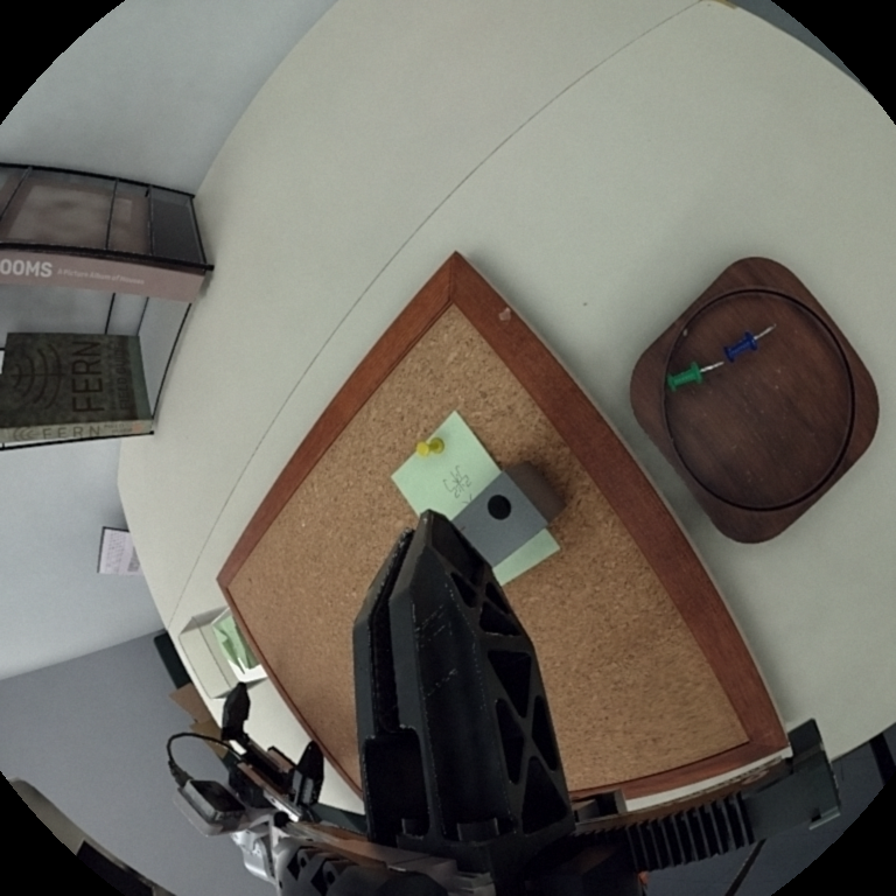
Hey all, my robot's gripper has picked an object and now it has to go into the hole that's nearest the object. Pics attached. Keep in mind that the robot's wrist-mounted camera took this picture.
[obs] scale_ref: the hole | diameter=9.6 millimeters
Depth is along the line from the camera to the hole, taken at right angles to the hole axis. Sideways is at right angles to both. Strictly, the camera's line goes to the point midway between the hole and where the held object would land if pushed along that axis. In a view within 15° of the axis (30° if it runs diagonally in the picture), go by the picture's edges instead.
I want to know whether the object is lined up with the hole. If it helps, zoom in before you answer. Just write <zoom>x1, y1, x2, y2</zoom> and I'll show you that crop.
<zoom>450, 430, 570, 550</zoom>
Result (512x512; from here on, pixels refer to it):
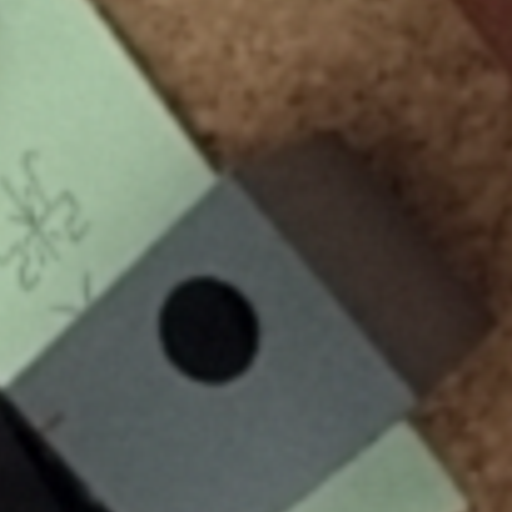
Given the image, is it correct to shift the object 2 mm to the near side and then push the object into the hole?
Not yet. That move goes the wrong way. Shift the object 2 mm to the far side. Then guide it straight in.
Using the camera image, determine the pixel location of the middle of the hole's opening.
(208,331)
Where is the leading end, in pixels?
(66,414)
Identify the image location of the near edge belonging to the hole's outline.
(251,304)
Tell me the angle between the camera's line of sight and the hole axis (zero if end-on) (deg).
28
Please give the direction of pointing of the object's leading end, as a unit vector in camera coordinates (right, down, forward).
[0.52, -0.12, 0.84]
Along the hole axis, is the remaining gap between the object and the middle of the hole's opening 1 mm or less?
no
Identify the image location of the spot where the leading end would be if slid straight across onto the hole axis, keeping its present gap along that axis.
(42,427)
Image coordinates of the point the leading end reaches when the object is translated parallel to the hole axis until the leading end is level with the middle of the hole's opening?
(228,319)
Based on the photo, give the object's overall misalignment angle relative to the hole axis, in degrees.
1
